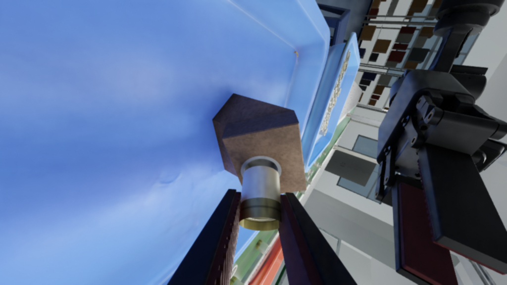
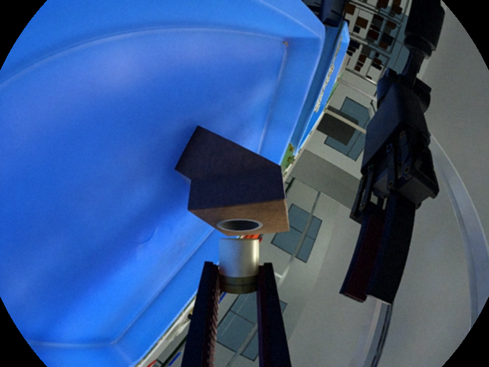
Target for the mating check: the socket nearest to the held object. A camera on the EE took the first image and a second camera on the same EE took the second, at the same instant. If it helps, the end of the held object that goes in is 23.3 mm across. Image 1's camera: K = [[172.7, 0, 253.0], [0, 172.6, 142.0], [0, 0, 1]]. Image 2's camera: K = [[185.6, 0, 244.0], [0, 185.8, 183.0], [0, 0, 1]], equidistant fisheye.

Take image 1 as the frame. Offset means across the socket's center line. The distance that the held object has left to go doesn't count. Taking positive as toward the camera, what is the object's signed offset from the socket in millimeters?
+5.8 mm
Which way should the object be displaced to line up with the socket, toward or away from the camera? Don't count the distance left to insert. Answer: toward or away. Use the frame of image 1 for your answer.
away
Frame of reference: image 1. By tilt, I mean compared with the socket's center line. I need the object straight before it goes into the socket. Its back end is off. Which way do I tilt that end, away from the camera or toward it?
Toward the camera.
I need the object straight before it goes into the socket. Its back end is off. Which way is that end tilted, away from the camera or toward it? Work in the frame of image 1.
Away from the camera.
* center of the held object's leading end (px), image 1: (261, 175)
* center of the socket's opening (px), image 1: (261, 171)
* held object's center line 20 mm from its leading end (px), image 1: (260, 206)
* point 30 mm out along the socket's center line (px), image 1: (261, 208)
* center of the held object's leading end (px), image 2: (239, 238)
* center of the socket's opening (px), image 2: (239, 225)
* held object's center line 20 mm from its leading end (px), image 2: (239, 272)
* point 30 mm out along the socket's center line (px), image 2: (239, 274)
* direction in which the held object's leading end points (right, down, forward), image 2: [0.00, -0.96, 0.26]
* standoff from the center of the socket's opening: 9.5 mm
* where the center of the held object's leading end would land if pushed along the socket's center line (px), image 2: (239, 223)
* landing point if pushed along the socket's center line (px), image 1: (260, 165)
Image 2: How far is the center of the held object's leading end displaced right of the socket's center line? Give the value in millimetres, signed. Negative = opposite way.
-0.4
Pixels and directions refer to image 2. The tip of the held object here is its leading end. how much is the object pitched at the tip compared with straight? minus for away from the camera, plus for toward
+14°
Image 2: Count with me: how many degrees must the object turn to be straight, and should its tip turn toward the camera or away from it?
14 degrees, away from the camera.
